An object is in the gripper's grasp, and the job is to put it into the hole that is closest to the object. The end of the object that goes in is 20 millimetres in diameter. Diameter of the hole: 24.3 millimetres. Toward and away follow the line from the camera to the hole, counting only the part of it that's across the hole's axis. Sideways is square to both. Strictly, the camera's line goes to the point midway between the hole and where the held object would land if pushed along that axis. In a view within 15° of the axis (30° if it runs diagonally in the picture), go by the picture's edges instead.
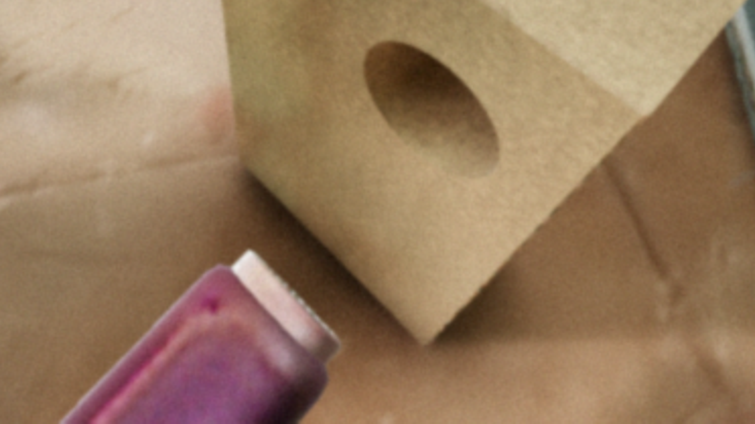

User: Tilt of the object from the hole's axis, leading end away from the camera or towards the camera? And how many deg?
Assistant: Towards, 12°
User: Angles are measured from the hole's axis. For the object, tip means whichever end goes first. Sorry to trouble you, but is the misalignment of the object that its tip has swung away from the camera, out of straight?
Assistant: No
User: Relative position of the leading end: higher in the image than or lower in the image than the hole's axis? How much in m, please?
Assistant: Lower, 0.005 m
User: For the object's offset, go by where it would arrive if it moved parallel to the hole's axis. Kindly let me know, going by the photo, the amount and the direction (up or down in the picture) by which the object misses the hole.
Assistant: Down, 5 mm
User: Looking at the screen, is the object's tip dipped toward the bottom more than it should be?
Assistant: No
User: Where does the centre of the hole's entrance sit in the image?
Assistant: (426, 111)
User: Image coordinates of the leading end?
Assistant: (295, 295)
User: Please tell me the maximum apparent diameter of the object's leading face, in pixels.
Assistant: 133 px
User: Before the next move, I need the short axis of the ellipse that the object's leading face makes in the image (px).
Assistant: 3 px
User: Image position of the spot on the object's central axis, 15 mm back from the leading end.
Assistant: (208, 391)
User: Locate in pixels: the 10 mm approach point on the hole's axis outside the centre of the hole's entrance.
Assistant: (380, 155)
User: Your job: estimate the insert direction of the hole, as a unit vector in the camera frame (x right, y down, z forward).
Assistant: [0.72, -0.56, 0.41]
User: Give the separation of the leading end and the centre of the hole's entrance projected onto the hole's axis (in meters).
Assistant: 0.031 m
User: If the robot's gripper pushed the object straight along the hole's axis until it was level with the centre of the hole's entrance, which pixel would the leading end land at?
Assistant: (449, 143)
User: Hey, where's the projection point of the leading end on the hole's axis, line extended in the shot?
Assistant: (268, 259)
